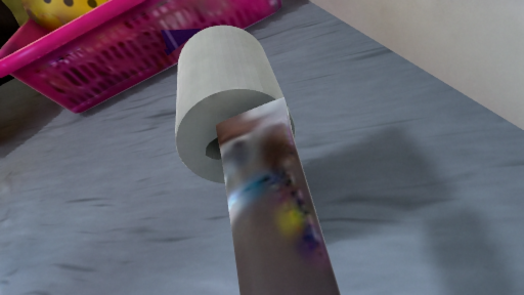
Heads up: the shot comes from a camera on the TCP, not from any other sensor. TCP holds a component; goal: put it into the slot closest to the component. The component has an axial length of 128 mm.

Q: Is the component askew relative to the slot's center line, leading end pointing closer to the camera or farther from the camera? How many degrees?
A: Closer, 14°
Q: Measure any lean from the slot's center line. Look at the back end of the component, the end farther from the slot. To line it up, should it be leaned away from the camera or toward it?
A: Toward it
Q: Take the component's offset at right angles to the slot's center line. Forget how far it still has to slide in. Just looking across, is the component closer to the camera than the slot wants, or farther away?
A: closer
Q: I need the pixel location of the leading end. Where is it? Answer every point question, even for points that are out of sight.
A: [249, 110]
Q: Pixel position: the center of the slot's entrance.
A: [237, 141]
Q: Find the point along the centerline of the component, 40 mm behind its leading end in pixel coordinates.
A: [276, 239]
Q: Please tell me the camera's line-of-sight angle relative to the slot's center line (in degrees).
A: 38°
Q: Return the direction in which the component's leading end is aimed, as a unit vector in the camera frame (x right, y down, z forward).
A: [-0.17, -0.79, 0.59]
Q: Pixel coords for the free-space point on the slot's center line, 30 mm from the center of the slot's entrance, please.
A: [250, 212]
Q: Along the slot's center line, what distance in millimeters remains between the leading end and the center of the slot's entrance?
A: 2.7 mm
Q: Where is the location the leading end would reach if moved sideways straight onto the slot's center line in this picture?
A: [238, 146]
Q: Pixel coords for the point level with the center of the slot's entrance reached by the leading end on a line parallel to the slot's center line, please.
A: [247, 106]
